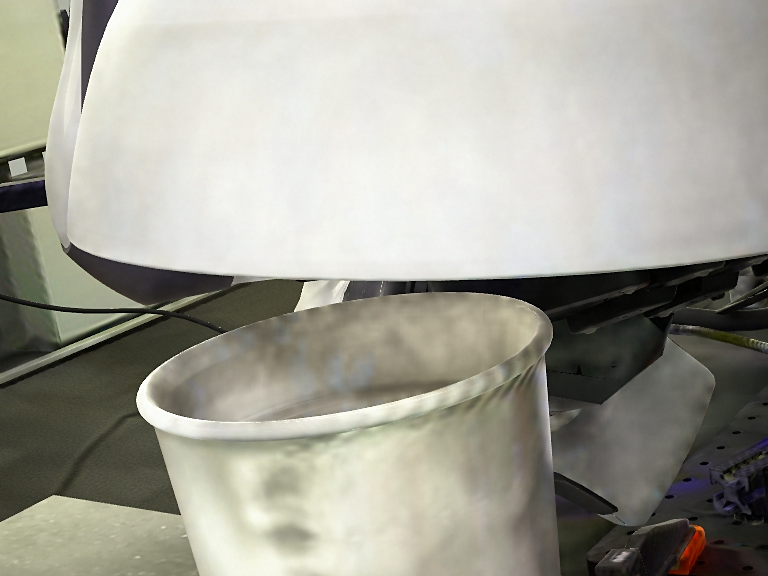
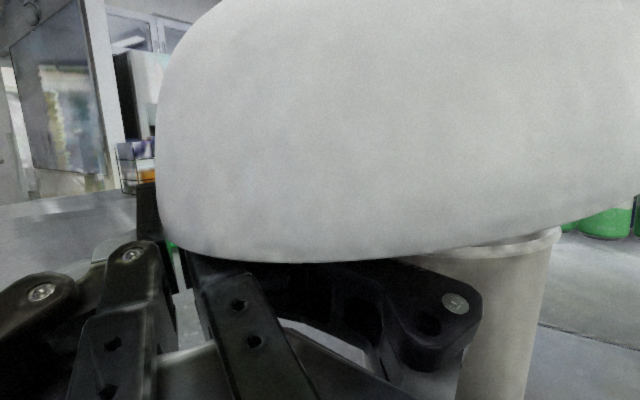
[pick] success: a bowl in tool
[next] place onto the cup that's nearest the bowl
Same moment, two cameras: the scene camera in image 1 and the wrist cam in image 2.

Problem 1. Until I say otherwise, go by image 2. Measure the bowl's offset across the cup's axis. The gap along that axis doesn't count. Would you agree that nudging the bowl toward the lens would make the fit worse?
Yes
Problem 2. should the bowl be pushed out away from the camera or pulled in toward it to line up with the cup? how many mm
pushed out away from the camera, 17.7 mm
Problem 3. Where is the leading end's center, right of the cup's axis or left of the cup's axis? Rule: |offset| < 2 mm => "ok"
left
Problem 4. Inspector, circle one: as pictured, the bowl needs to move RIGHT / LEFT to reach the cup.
Right
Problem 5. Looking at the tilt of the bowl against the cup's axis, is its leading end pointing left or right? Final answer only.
right
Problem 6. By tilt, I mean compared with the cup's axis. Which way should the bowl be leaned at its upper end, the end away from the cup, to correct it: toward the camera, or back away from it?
Back away from it
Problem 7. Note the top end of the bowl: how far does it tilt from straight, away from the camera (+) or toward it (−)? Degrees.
-5°
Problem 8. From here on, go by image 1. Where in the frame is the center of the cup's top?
(342, 350)
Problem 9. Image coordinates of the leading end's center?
(465, 212)
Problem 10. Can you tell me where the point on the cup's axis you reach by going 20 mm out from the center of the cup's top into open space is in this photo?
(326, 262)
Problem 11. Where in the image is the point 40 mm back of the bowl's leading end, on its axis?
(459, 28)
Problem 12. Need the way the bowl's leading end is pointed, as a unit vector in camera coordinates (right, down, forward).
[0.04, 0.98, 0.18]
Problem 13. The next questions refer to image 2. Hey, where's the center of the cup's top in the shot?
(441, 216)
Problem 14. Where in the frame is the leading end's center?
(377, 170)
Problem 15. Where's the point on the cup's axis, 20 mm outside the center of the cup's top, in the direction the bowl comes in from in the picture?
(442, 173)
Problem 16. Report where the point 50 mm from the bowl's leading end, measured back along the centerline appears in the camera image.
(360, 44)
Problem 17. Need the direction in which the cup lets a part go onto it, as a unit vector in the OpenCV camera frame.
[0.05, 0.98, 0.19]
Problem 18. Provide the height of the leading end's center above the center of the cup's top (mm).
23.7 mm
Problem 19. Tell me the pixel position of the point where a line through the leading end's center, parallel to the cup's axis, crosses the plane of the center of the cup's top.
(378, 224)
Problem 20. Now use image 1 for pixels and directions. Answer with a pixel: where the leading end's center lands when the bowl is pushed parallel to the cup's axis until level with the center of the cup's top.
(481, 315)
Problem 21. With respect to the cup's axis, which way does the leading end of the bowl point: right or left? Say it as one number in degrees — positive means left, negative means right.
+8
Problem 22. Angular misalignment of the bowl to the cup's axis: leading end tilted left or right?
left
